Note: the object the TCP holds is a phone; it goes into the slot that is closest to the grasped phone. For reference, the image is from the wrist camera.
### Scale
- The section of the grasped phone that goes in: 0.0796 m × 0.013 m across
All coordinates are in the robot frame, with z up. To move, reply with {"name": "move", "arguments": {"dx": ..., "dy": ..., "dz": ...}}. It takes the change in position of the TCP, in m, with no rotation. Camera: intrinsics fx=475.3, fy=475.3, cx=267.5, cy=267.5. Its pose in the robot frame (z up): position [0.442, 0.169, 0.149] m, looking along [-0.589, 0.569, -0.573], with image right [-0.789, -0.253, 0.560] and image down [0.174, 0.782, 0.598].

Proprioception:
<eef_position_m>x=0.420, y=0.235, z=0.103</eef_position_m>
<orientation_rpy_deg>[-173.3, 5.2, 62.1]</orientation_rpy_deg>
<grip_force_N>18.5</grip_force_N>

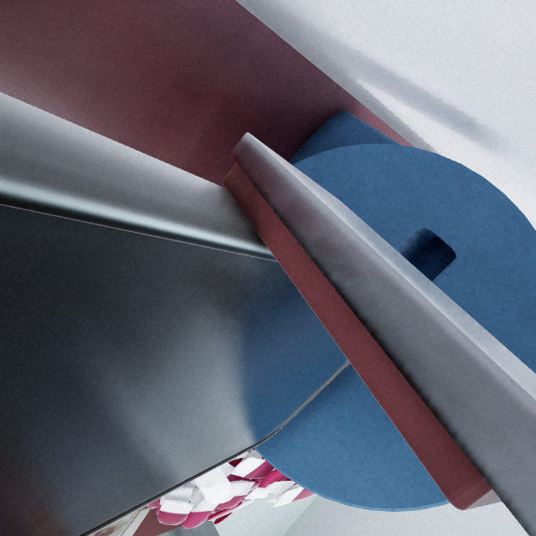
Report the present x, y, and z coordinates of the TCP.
x=0.420, y=0.235, z=0.103
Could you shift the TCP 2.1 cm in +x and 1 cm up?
{"name": "move", "arguments": {"dx": 0.021, "dy": 0.000, "dz": 0.010}}
